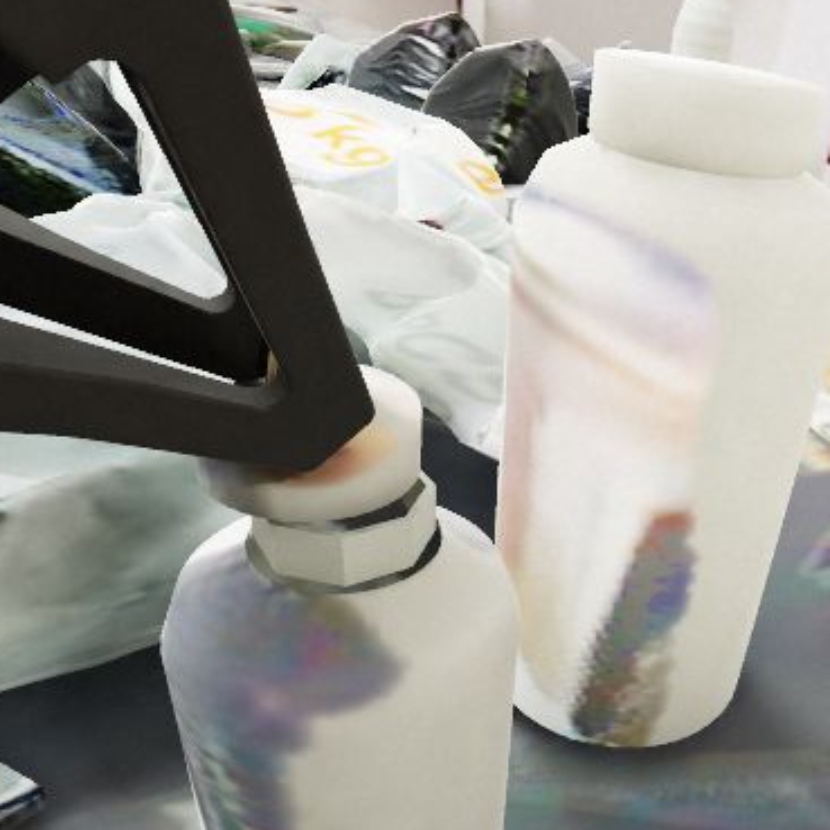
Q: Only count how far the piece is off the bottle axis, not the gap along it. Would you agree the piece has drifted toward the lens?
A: No
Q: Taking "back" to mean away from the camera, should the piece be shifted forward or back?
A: forward
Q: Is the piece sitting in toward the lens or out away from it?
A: out
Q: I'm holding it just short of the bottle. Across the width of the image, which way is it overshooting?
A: To the left.
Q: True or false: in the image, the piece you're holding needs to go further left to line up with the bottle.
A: False
